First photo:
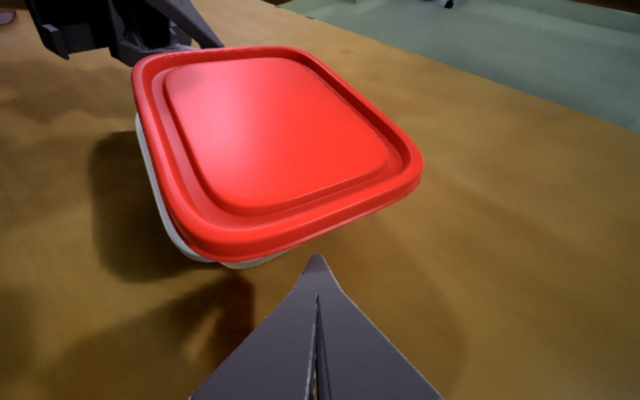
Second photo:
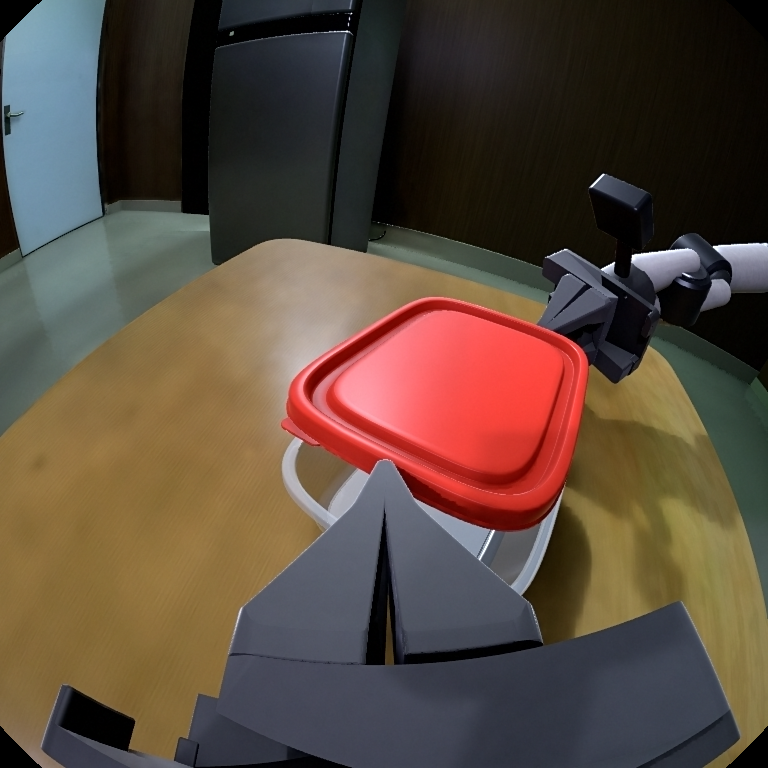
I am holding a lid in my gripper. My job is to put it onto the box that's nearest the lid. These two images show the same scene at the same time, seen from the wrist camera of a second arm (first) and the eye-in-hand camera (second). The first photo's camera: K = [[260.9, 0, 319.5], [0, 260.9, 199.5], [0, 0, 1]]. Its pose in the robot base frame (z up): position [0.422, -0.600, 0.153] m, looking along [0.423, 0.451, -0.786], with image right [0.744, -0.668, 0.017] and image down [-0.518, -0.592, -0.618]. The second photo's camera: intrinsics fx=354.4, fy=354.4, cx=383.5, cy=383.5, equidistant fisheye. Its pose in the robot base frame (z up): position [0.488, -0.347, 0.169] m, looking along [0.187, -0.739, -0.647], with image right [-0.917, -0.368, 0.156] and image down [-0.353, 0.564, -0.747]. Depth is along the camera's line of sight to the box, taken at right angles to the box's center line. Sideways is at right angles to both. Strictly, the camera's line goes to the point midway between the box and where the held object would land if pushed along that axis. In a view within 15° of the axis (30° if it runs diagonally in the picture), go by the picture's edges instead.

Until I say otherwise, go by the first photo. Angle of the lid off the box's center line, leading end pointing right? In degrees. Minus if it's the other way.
-7.5
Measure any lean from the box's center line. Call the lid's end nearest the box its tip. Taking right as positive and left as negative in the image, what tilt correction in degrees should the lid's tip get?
7.5°
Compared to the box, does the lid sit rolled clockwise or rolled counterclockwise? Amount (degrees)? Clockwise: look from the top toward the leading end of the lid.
Clockwise, 1.2 deg
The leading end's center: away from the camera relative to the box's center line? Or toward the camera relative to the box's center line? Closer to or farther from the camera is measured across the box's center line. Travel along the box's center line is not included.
Toward
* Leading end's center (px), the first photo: (269, 119)
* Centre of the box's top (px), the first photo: (246, 133)
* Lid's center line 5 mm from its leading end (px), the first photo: (269, 111)
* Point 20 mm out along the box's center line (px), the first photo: (238, 104)
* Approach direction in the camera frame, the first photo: [-0.02, 0.62, 0.79]
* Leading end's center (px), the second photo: (464, 378)
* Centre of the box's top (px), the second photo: (459, 432)
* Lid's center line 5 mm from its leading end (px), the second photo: (466, 370)
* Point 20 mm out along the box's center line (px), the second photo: (472, 403)
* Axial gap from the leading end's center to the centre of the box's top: 17 mm
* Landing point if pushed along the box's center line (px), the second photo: (454, 403)
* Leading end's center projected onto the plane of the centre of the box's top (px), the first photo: (272, 143)
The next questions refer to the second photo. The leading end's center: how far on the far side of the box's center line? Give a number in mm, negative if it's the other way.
19
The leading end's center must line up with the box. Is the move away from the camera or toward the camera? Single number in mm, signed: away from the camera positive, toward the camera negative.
-19
